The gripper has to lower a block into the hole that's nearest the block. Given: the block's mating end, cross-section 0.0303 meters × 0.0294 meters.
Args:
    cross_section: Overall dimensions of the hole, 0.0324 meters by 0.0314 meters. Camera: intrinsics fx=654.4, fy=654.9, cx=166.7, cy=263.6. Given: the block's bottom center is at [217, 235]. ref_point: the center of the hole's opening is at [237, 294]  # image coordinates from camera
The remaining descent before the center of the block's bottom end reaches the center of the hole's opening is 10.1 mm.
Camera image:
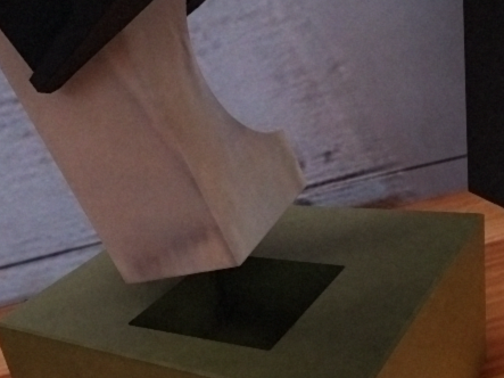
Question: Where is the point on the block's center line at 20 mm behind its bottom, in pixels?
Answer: [171, 148]

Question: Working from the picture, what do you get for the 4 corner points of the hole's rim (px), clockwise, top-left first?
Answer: [126, 324], [215, 252], [346, 266], [267, 352]

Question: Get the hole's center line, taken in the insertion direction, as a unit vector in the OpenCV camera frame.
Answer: [0.21, 0.89, 0.40]

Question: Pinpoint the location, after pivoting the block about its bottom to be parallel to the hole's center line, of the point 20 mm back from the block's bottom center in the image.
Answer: [198, 139]

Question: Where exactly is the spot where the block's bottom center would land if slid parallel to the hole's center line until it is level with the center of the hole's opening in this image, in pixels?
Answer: [226, 280]

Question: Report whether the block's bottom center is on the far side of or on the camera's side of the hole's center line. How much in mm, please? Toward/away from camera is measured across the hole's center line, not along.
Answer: 8 mm to the far side

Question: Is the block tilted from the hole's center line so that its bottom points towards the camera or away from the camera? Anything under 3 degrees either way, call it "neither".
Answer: neither

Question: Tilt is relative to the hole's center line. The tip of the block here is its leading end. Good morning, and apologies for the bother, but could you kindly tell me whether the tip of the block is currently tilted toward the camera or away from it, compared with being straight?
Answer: Toward

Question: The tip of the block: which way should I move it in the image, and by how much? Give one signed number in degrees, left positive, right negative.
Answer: 16°

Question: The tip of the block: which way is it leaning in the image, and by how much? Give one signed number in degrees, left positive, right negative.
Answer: -16°
